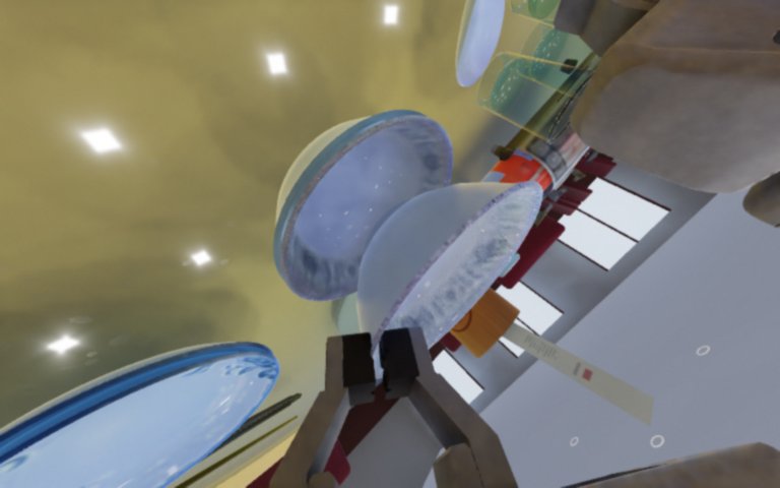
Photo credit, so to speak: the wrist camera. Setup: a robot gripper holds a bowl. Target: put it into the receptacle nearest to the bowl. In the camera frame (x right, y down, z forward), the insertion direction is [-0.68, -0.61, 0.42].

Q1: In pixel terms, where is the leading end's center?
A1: (398, 236)
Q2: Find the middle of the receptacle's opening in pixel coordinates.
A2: (384, 225)
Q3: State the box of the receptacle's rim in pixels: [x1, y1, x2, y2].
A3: [287, 122, 450, 298]
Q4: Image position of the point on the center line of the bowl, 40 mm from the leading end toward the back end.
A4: (450, 281)
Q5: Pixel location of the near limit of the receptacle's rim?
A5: (325, 174)
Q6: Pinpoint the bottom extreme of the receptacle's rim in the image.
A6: (320, 300)
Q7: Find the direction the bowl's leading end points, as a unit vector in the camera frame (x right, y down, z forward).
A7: [-0.63, -0.58, 0.51]
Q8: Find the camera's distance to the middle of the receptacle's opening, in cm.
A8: 13.4 cm
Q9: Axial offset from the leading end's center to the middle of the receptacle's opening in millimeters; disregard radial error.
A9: 6 mm
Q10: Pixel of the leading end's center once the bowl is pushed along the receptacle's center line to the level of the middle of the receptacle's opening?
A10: (391, 230)
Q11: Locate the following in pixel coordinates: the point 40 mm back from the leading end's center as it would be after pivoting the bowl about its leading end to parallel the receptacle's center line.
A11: (451, 282)
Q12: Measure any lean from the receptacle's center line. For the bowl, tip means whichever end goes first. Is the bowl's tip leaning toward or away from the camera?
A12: It's leaning away from the camera.
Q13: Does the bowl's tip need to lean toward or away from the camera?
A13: It needs to lean toward the camera.
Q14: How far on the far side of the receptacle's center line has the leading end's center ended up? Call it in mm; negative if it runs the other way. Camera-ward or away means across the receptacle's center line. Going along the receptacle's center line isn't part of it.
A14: 11
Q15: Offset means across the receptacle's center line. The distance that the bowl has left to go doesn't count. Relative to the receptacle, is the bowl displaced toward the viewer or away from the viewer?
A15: Away from the viewer
